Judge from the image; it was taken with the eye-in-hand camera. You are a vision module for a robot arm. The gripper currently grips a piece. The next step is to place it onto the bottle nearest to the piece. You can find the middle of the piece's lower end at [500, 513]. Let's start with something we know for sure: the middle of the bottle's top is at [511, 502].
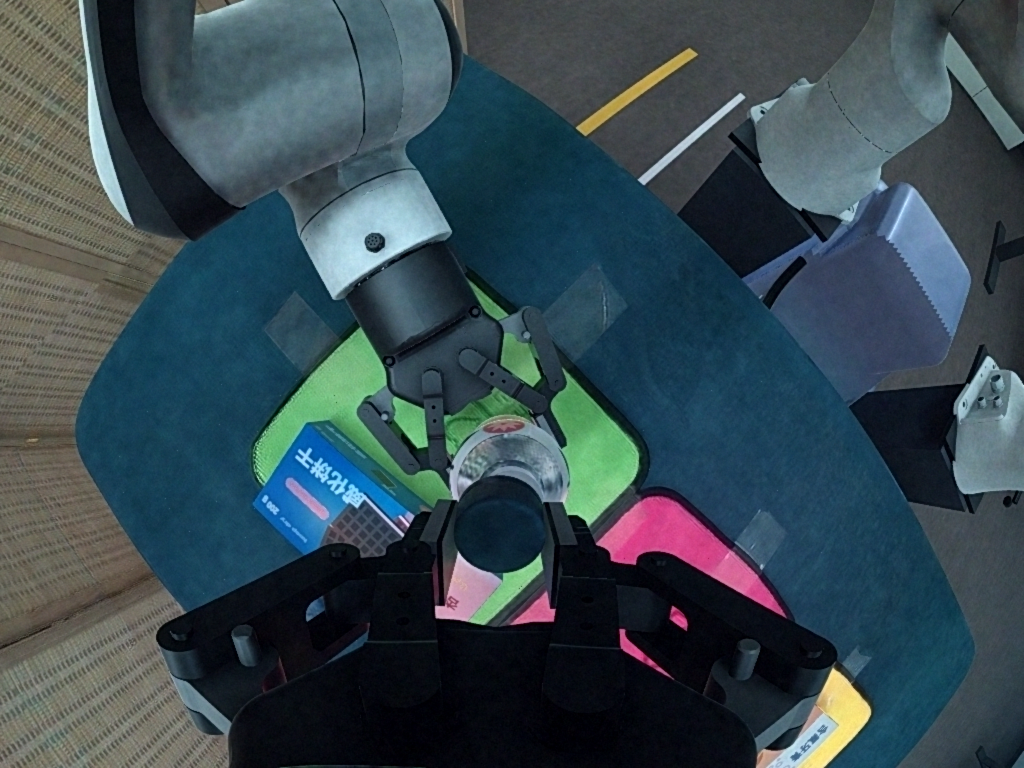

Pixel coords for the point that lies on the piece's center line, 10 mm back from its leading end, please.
[499, 527]

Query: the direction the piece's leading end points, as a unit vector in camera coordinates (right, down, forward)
[-0.01, -0.24, 0.97]

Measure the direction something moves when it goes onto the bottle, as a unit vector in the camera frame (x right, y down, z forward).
[-0.02, 0.07, 1.00]

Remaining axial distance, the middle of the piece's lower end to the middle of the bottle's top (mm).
Hard to tell when looking along the axis: probably 19 to 38 mm. A look from the side would settle it.

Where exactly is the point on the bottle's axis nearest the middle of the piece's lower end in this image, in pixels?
[512, 514]

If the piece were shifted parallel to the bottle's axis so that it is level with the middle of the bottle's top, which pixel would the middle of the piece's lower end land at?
[500, 500]

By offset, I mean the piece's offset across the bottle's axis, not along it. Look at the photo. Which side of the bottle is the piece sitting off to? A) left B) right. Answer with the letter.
A

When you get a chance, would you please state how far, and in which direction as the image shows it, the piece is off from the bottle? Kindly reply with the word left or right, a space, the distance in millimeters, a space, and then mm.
left 4.5 mm

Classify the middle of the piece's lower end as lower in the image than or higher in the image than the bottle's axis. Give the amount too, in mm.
Higher, 0.6 mm

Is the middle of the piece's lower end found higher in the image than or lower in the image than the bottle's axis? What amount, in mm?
Higher, 0.6 mm

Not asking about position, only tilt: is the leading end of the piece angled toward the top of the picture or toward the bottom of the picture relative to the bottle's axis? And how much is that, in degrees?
Up, 17.5°

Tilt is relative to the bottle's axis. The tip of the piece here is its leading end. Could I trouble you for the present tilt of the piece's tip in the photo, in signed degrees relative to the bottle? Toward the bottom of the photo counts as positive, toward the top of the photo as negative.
-17.5°
